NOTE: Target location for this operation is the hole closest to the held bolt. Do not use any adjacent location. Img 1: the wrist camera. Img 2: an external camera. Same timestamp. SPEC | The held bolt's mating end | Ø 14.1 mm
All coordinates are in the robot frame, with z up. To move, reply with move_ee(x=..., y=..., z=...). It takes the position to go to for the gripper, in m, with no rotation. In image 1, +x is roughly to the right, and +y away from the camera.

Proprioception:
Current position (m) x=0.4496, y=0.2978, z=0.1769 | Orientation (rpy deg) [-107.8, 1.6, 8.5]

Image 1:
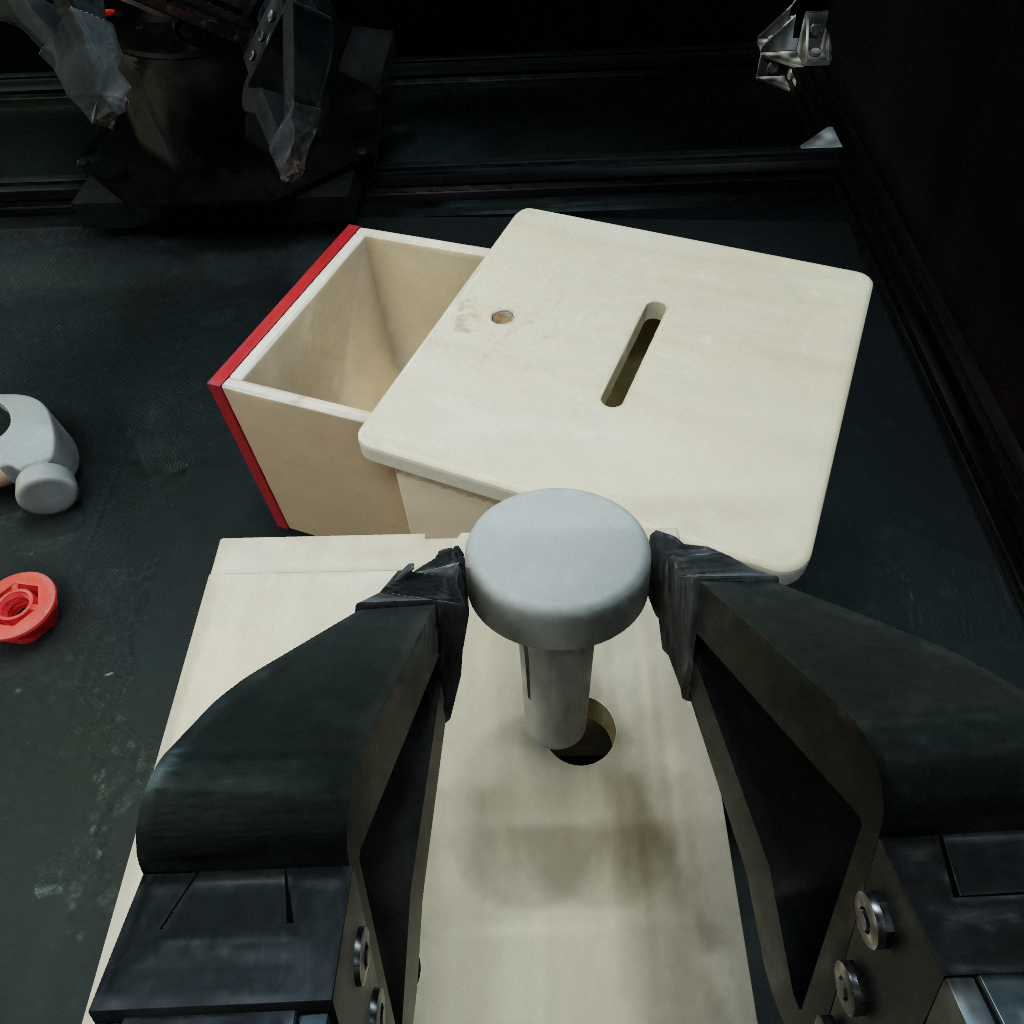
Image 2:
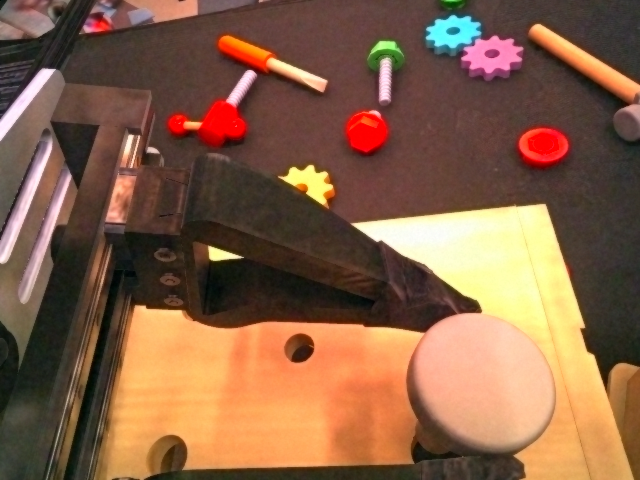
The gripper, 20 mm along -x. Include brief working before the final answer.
Now at x=0.4496, y=0.2978, z=0.1769
Move by x=-0.0200, y=0.0000, z=0.0000
x: 0.4496 - 0.0200 = 0.4296
y: 0.2978 + 0.0000 = 0.2978
z: 0.1769 + 0.0000 = 0.1769
Answer: move_ee(x=0.4296, y=0.2978, z=0.1769)

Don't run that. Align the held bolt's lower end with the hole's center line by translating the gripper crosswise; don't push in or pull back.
move_ee(x=0.4550, y=0.2979, z=0.1769)
